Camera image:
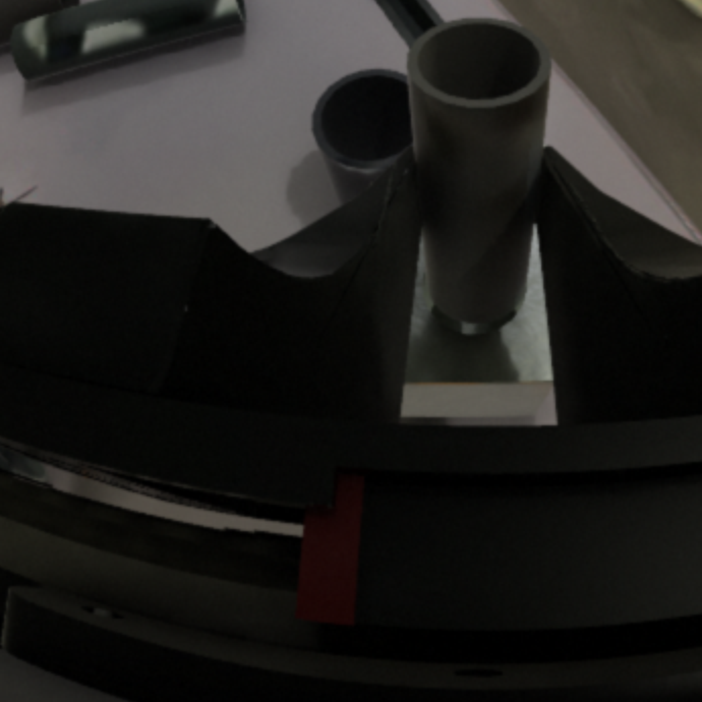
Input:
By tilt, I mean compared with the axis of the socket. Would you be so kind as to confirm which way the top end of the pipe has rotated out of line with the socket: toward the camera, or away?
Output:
Away
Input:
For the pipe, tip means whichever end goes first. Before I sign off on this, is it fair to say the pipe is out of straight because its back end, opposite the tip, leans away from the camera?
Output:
Yes
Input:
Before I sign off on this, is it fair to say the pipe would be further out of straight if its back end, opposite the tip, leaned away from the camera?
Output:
Yes
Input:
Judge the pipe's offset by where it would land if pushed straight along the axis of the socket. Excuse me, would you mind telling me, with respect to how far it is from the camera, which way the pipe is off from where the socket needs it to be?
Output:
Too near the camera
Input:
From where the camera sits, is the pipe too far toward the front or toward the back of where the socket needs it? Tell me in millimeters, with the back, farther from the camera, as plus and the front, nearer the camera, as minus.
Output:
-2 mm
